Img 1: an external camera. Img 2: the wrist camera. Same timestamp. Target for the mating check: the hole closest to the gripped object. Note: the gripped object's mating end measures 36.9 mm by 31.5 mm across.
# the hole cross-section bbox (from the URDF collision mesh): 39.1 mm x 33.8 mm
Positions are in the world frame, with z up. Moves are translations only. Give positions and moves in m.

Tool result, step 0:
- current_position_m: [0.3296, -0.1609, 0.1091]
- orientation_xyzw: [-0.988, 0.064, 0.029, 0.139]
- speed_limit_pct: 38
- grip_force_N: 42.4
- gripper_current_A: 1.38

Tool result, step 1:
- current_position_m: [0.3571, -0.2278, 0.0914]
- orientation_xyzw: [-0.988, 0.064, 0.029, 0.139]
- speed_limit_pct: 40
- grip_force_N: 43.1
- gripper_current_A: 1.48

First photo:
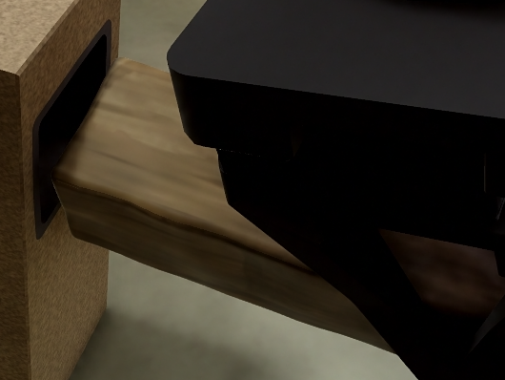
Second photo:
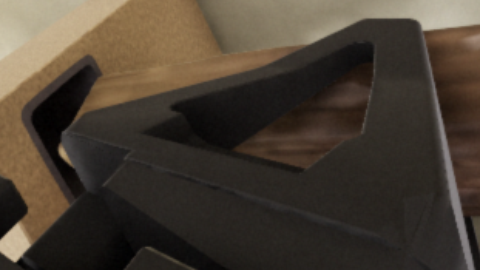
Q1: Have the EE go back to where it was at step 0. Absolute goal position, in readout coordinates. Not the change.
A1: [0.3296, -0.1609, 0.1091]
